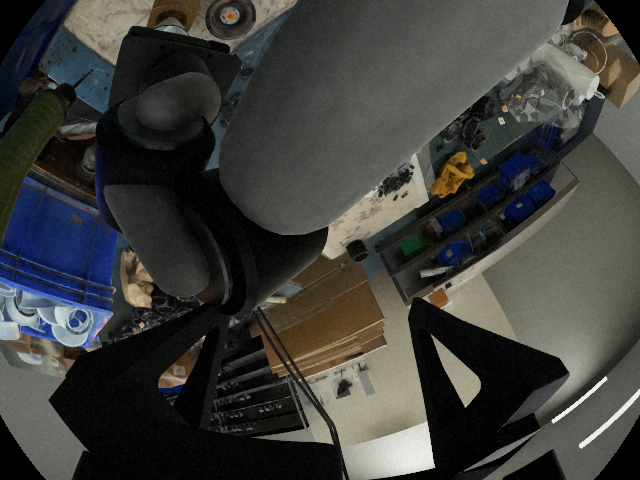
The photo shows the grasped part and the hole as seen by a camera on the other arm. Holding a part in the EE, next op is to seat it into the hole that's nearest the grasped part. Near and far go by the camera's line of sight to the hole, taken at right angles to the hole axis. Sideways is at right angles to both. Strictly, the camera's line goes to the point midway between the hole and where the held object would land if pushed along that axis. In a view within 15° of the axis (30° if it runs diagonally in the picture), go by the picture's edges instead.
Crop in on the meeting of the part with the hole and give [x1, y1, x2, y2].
[120, 0, 220, 100]
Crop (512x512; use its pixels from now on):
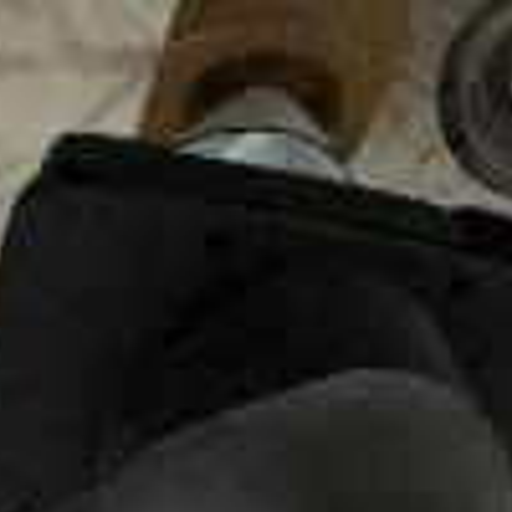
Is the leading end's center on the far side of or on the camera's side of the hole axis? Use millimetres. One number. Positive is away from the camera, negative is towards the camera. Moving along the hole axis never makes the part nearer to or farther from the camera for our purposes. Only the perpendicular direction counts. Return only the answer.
-2
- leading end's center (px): (262, 108)
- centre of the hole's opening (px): (262, 106)
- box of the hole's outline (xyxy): [181, 51, 344, 157]
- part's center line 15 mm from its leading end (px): (252, 153)
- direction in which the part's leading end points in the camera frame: [-0.10, -0.99, -0.09]
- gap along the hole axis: 2 mm
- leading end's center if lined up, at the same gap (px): (260, 113)
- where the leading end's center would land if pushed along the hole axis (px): (264, 101)
